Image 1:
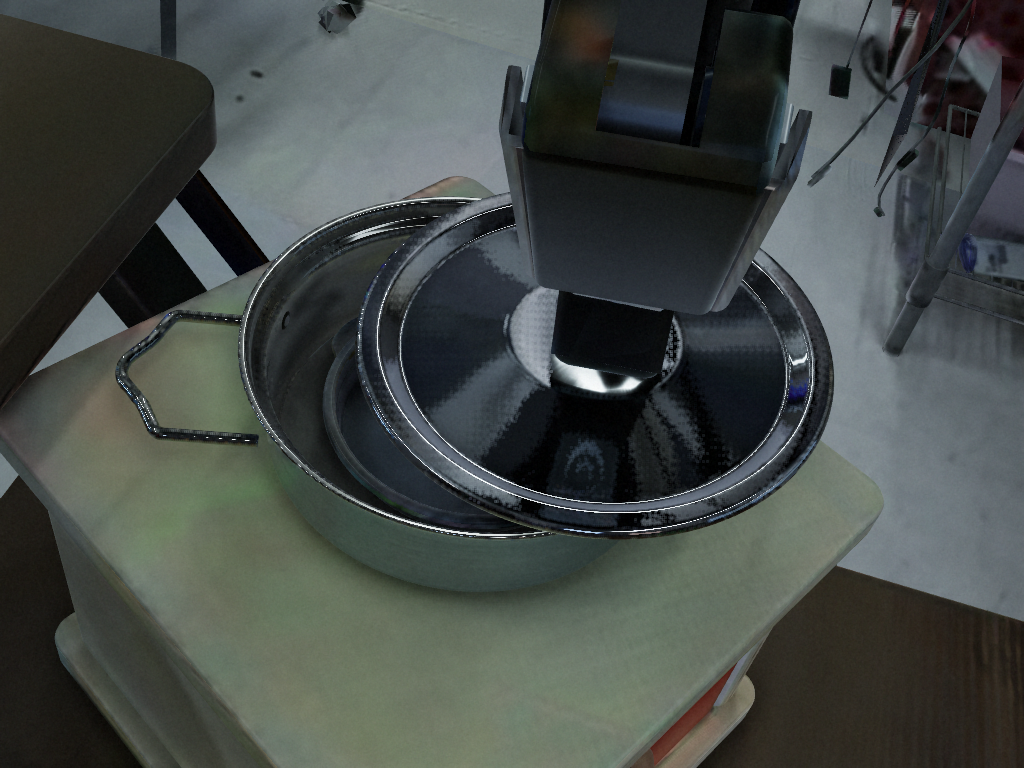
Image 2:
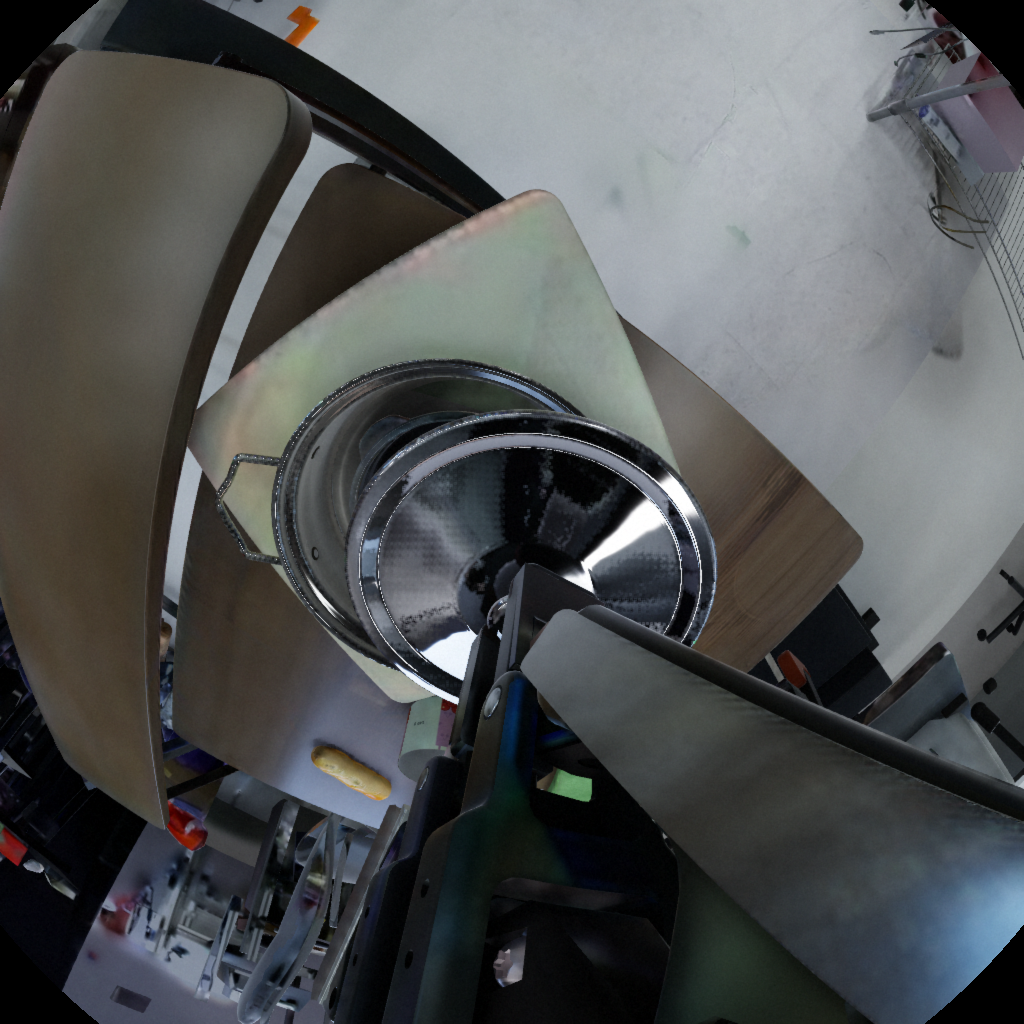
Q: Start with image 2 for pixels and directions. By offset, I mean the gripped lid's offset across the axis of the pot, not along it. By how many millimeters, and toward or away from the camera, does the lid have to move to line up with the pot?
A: 7 mm toward the camera.
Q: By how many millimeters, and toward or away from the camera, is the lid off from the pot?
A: 7 mm away from the camera.
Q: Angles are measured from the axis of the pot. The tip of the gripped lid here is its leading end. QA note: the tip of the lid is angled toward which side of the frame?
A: Right
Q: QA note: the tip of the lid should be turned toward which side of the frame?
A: Left
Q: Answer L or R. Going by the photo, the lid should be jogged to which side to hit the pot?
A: L
